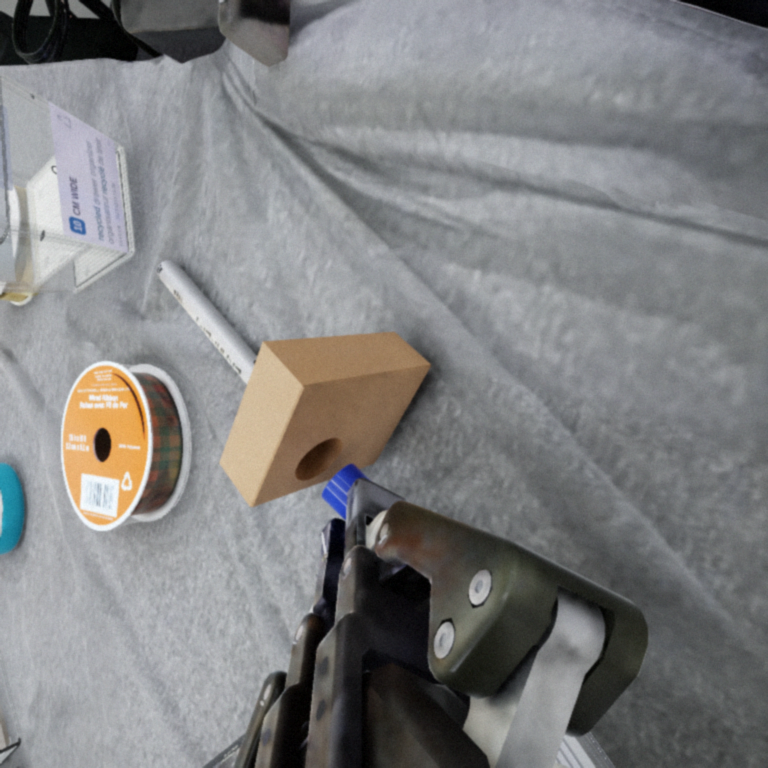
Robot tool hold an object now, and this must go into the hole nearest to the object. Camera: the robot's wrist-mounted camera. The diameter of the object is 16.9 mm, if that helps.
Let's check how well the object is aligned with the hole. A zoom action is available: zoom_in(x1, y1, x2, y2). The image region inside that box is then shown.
zoom_in(280, 420, 380, 520)
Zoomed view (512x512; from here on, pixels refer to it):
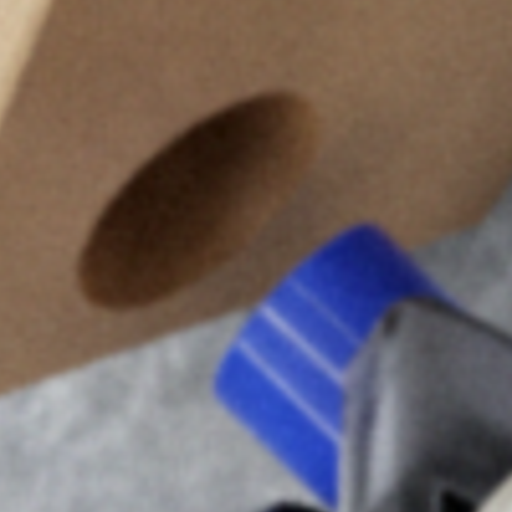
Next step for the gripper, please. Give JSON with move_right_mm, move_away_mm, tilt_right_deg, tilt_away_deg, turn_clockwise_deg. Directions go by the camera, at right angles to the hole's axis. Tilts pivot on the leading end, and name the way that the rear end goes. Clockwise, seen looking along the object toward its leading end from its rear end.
{"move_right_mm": -0.2, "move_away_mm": -7.4, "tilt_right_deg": -6, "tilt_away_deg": -8, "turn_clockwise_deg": 0}
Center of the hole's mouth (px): (202, 202)
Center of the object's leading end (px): (295, 309)
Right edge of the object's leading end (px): (377, 223)
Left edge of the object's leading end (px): (213, 396)
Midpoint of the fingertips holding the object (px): (449, 492)
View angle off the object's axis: 76°
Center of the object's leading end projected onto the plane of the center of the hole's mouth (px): (232, 233)
